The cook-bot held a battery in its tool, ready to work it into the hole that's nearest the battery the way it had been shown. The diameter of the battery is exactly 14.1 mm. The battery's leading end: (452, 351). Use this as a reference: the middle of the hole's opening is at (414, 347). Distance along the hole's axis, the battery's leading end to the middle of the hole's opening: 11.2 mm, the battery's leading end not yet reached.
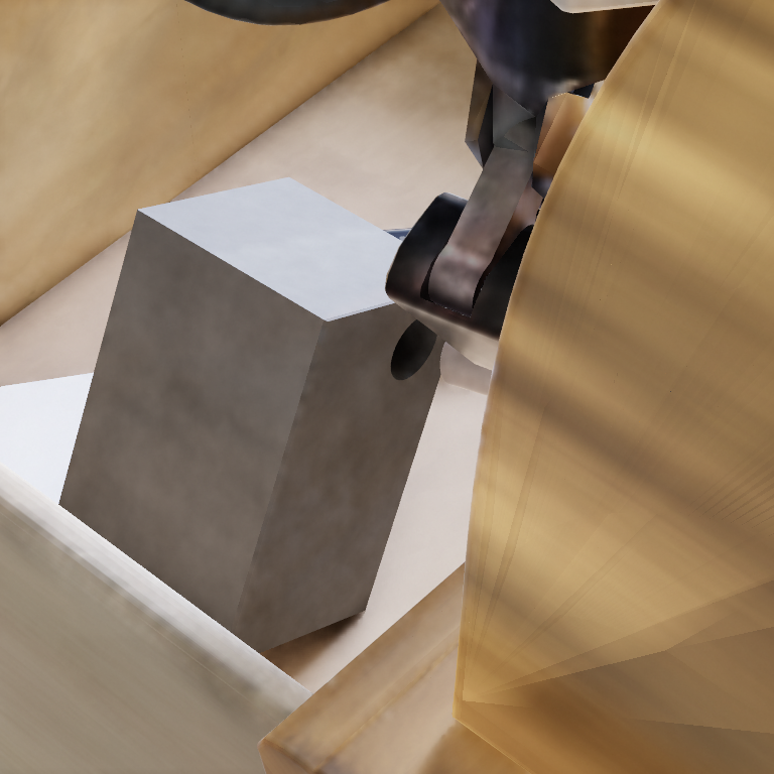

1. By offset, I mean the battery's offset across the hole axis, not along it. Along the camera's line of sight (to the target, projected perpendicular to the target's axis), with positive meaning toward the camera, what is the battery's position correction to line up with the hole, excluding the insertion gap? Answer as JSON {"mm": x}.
{"mm": -5}
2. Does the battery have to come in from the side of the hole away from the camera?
No
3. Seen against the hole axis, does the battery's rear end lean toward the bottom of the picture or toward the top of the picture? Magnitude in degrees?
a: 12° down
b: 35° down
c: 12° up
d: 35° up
c
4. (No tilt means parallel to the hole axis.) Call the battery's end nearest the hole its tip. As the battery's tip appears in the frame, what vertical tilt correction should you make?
Tip tilted up
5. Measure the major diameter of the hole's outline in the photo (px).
73
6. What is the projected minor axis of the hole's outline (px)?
34
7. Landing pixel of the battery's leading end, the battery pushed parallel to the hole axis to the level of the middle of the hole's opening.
(412, 328)
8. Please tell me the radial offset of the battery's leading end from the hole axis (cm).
0.6
